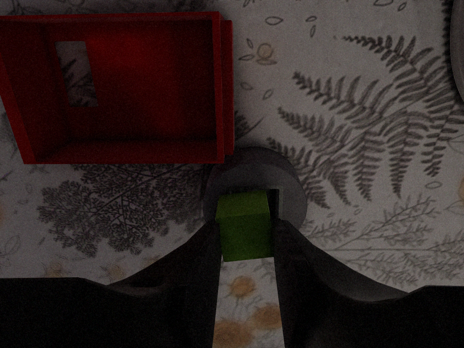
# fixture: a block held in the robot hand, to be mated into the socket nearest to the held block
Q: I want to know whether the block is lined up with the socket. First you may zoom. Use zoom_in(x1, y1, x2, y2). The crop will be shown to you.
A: zoom_in(170, 140, 300, 270)
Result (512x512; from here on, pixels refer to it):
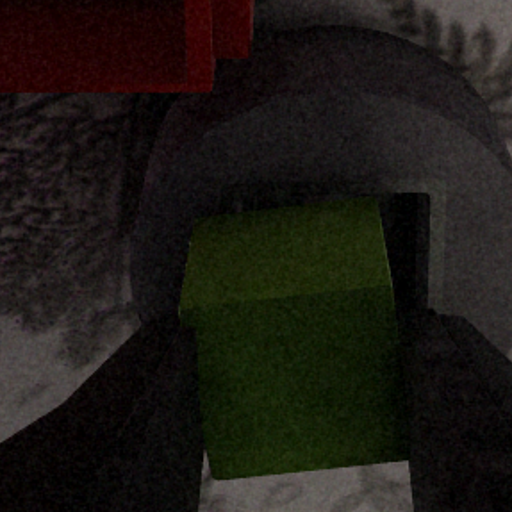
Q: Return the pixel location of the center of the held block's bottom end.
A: x=296, y=285
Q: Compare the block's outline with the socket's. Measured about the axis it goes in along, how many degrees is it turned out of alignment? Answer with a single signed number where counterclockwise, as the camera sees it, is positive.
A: +6 degrees
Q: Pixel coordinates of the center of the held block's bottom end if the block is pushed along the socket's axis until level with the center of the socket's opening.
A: x=296, y=279
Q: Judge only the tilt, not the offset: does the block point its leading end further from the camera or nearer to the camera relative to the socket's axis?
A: Further
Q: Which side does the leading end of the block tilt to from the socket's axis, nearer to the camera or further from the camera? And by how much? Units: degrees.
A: Further, 4 deg
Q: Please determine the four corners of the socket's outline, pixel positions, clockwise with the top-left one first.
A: x=235, y=197, x=430, y=192, x=426, y=353, x=244, y=356
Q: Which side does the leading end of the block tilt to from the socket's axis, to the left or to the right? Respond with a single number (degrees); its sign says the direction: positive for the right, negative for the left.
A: 0
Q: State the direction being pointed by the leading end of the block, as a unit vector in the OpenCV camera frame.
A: [0.03, -0.37, 0.93]
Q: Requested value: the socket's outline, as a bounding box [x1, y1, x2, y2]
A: [235, 192, 430, 356]
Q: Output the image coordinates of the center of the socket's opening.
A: x=334, y=277
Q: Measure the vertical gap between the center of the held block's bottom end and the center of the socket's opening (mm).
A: 1.6 mm
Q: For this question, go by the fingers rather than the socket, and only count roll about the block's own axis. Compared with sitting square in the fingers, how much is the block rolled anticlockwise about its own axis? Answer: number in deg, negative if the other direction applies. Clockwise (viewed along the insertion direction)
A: 7
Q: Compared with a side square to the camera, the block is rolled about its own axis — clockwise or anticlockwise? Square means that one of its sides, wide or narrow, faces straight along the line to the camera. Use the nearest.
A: Anticlockwise
